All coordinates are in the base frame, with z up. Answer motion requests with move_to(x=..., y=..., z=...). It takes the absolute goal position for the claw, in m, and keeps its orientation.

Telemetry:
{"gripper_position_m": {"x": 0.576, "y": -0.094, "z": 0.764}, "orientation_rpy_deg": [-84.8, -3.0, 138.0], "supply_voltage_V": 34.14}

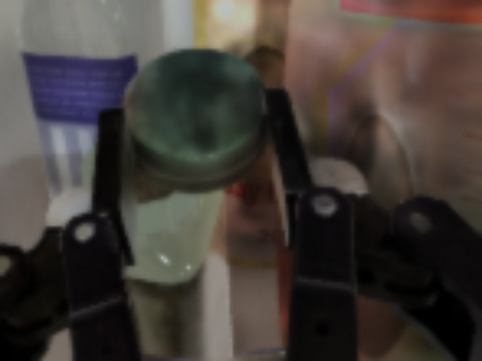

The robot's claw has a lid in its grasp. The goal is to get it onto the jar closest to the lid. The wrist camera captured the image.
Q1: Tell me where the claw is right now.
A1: {"x": 0.576, "y": -0.094, "z": 0.764}
